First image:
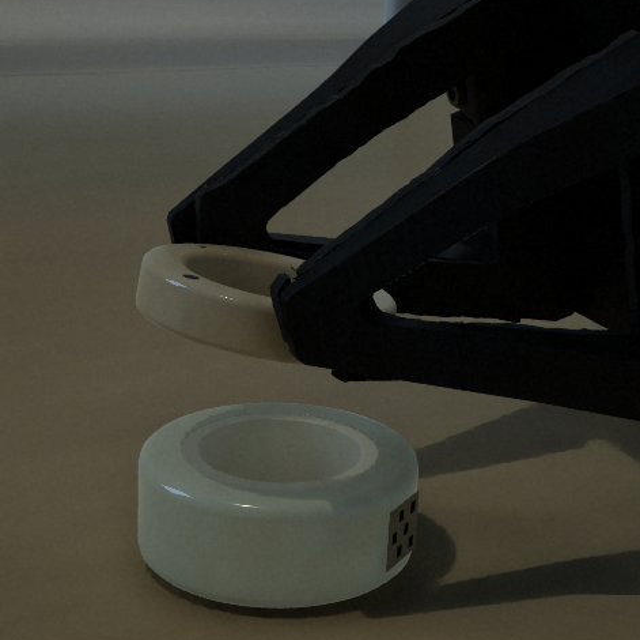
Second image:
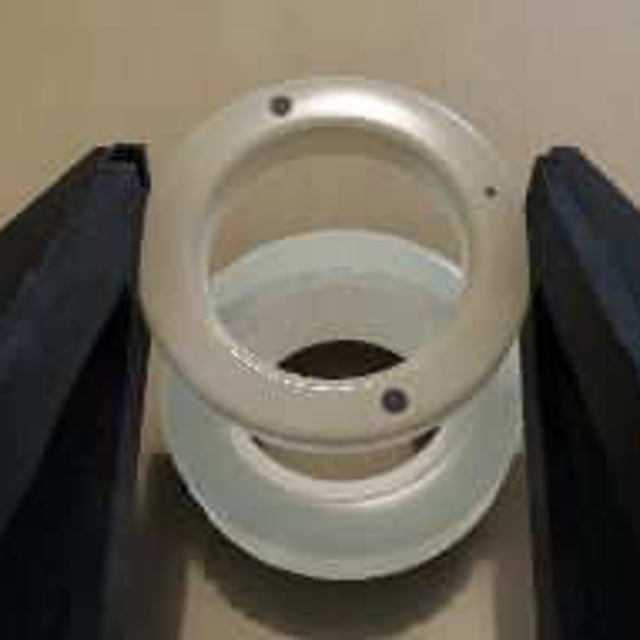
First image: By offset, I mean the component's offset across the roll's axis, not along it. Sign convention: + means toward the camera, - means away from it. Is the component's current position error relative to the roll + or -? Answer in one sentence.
The error is +.

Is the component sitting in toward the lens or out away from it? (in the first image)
in

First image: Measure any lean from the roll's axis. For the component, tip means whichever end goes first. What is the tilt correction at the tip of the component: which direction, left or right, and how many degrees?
Right, 8.9°

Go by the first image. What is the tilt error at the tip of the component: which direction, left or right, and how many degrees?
Left, 8.9°

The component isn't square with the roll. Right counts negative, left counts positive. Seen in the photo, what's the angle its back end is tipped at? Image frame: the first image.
-8.9°

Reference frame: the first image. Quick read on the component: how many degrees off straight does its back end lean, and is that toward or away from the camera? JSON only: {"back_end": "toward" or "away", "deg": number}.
{"back_end": "away", "deg": 4.4}

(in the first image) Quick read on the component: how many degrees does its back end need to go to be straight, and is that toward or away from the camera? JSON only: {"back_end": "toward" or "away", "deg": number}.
{"back_end": "toward", "deg": 4.4}

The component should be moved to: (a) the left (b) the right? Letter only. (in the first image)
b
